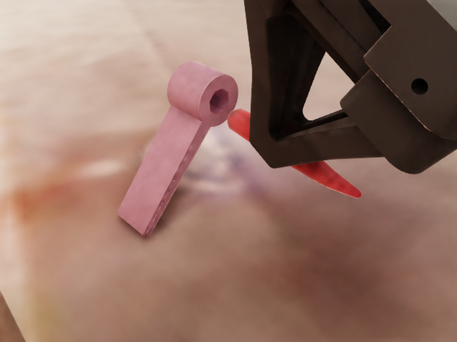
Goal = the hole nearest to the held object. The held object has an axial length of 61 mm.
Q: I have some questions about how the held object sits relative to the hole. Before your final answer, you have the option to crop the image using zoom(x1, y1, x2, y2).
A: zoom(170, 60, 270, 160)
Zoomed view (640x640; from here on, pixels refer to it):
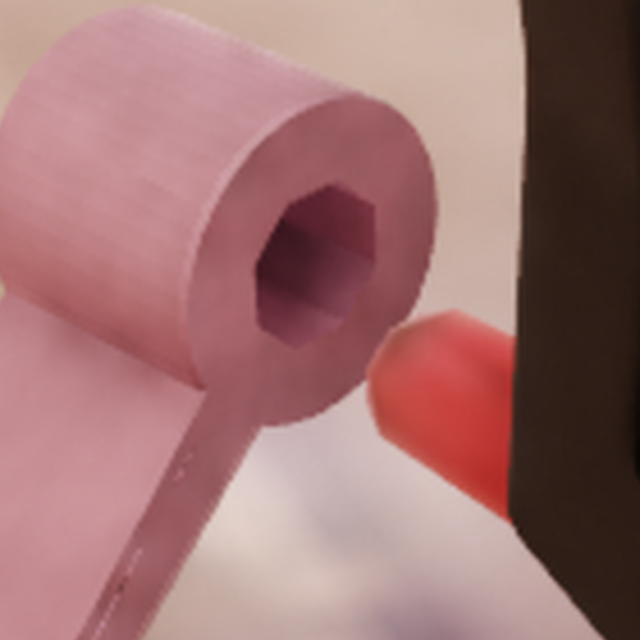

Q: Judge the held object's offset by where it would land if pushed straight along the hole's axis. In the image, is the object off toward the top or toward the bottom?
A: Bottom

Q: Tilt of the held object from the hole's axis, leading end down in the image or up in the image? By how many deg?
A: 5° up

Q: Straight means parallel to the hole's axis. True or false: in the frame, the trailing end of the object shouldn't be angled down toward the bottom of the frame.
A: True
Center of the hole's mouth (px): x=316, y=265

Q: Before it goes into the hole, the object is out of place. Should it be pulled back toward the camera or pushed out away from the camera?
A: Pulled back
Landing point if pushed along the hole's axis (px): x=321, y=319
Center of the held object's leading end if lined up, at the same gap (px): x=378, y=294
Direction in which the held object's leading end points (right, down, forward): [-0.72, -0.51, 0.48]
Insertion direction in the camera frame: [-0.71, -0.42, 0.57]
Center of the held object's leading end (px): x=382, y=349
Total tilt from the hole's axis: 7°
